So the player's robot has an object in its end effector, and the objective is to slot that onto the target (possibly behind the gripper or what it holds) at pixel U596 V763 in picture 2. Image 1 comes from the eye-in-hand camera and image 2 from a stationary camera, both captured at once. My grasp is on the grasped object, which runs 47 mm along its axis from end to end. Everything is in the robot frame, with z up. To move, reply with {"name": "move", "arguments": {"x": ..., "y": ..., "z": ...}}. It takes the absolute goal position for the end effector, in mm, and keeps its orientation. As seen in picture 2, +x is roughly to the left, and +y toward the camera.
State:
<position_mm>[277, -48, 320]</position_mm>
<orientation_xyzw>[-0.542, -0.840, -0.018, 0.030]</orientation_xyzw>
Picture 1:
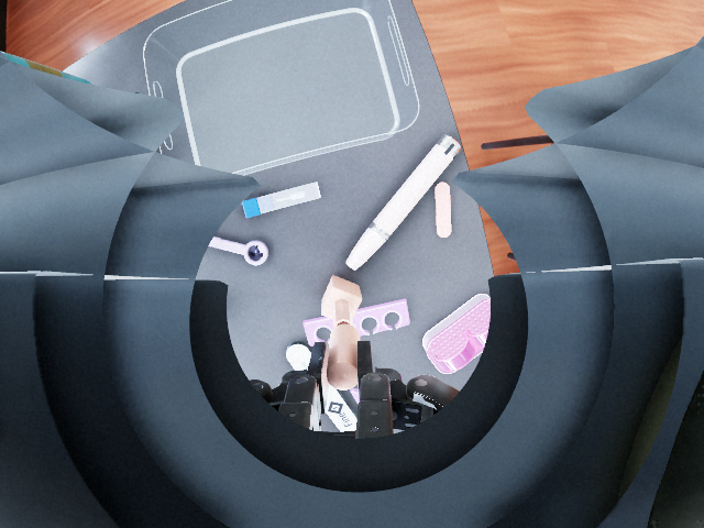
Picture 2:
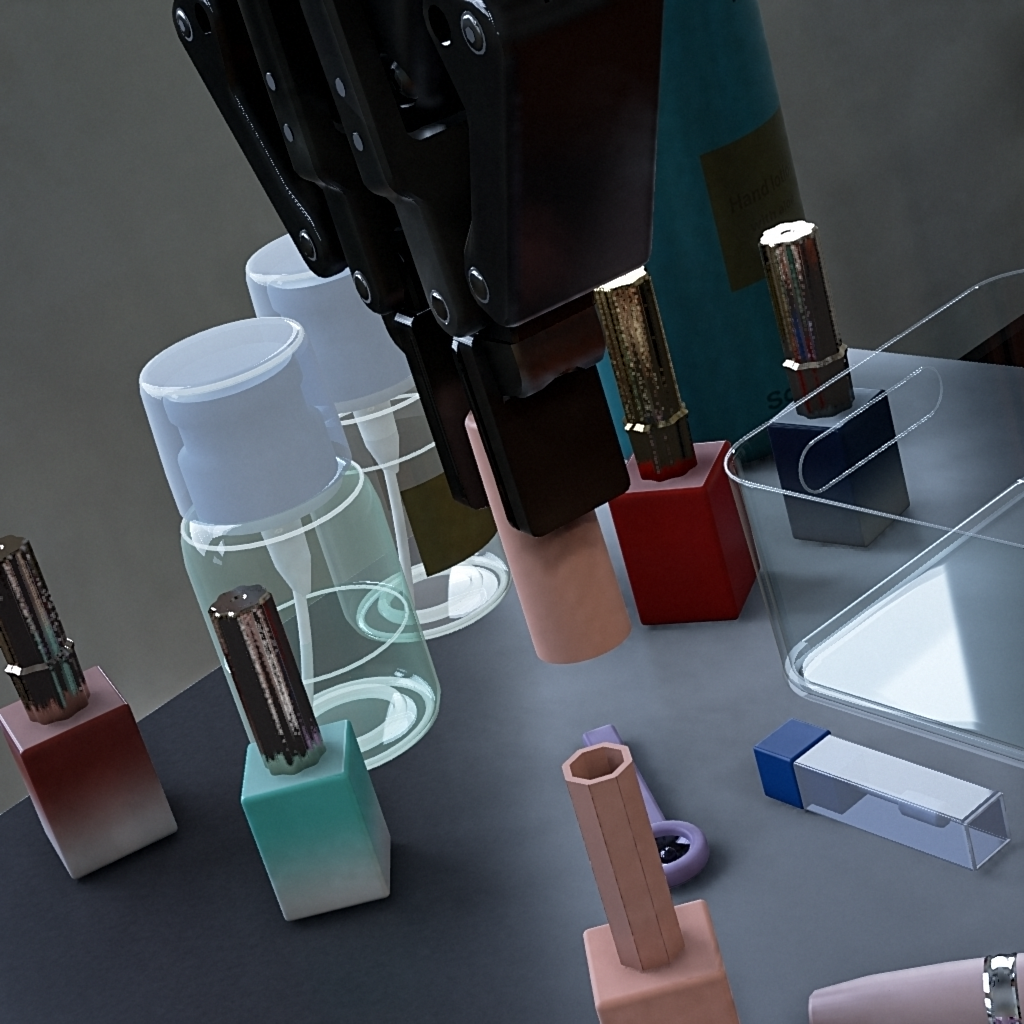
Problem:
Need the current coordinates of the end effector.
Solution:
[277, -48, 320]

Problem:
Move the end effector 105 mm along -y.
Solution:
{"name": "move", "arguments": {"x": 277, "y": -153, "z": 320}}

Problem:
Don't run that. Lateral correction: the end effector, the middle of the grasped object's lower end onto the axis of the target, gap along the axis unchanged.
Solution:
{"name": "move", "arguments": {"x": 281, "y": -47, "z": 320}}
